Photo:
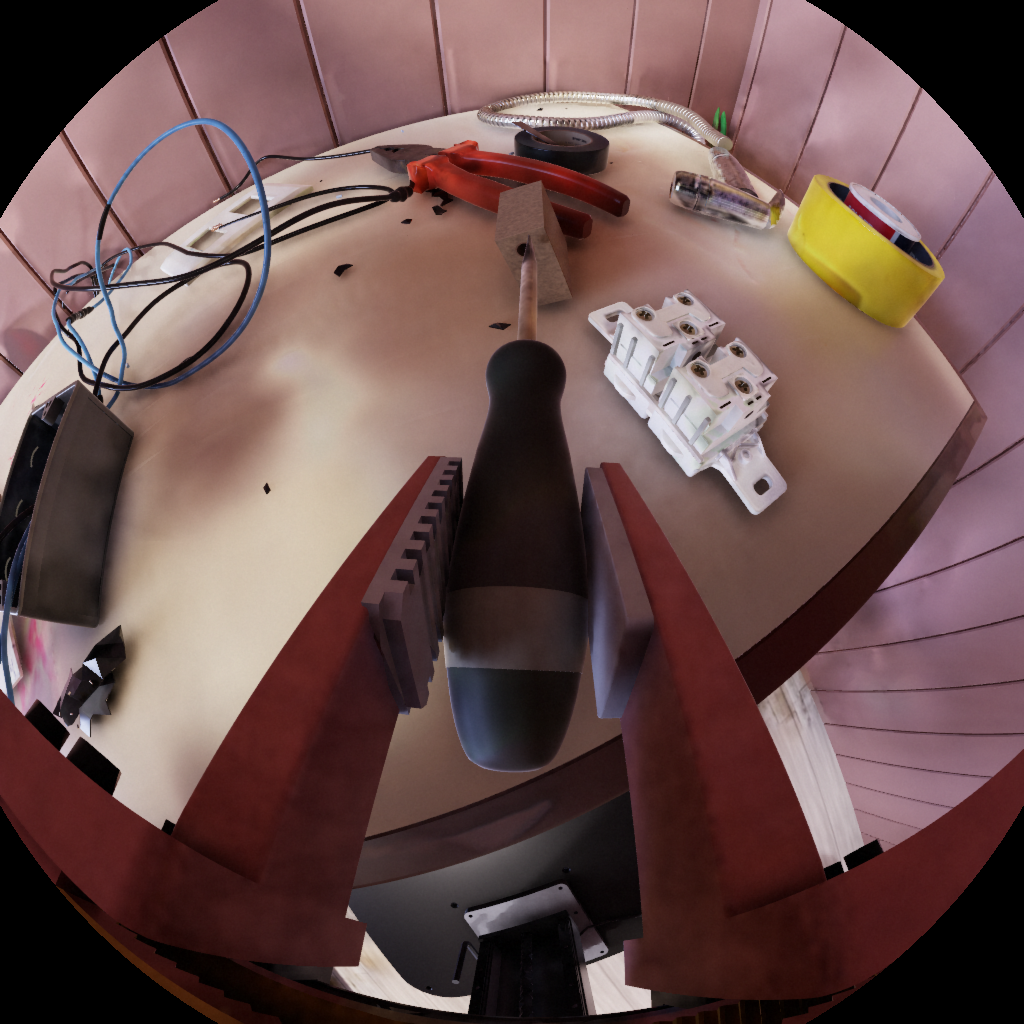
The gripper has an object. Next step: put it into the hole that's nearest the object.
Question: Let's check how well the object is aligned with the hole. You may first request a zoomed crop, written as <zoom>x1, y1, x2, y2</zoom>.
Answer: <zoom>470, 190, 570, 290</zoom>
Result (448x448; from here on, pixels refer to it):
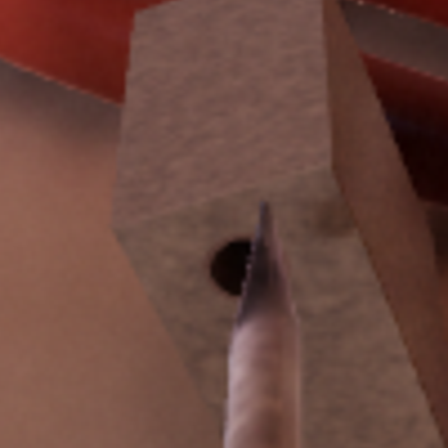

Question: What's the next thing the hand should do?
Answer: Swing the object's back end 5° away from the camera, pivoting on its leading end. Move the object 1.8 mm left and 6.7 mm away from the camera. Then push it straight in.
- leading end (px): (270, 220)
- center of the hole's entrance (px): (247, 268)
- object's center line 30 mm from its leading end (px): (264, 421)
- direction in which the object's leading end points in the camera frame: [0.05, -0.91, 0.42]
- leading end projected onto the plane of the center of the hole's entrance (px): (270, 202)
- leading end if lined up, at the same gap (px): (246, 287)
